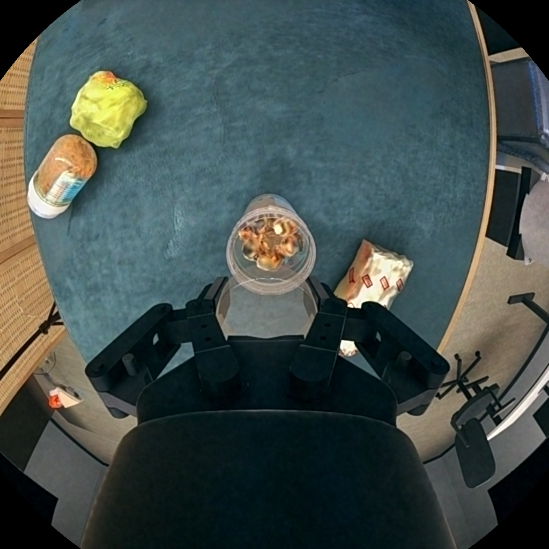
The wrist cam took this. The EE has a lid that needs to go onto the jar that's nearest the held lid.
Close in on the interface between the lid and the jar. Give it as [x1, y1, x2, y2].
[120, 160, 360, 400]
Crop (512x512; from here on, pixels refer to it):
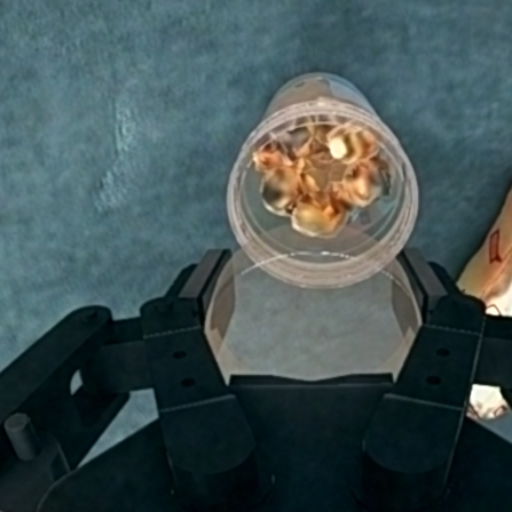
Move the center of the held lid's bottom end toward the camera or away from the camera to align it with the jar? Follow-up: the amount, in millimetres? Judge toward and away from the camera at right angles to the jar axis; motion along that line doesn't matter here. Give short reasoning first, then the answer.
Leading end at (313, 314), jar at (323, 205)
Gap along the axis ≈ 18.5 mm
Pushed straight on, it lands at (312, 280)
Its miss has a component of 74.2 px away from the camera
Scale that way ≈ 3.08 px/mm
Offset = 74.2 / 3.08 = 24.1 mm
Answer: 24.1 mm toward
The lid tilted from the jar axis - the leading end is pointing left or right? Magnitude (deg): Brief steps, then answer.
Leading end at (313, 314)
10 mm back along its center line: (313, 336)
If it were straight, that would be at (313, 335)
The difference has a component of 0.2 px right
At about 3.94 px/mm, that's 0.2 / 3.94 = 0.1 mm
Its rear end leans asin(0.1 / 10) = 1° that way, so its leading end points left
Answer: 1 degree left
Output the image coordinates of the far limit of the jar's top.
(324, 289)
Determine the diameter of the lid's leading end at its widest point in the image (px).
200
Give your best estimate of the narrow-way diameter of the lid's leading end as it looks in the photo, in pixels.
165
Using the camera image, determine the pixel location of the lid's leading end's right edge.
(412, 310)
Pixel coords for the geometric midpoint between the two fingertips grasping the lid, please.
(313, 279)
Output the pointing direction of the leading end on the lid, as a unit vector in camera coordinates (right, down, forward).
[-0.04, -0.44, 0.90]
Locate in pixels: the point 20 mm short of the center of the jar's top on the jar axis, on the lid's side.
(324, 235)
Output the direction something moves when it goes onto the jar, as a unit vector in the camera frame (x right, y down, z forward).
[-0.03, -0.43, 0.90]
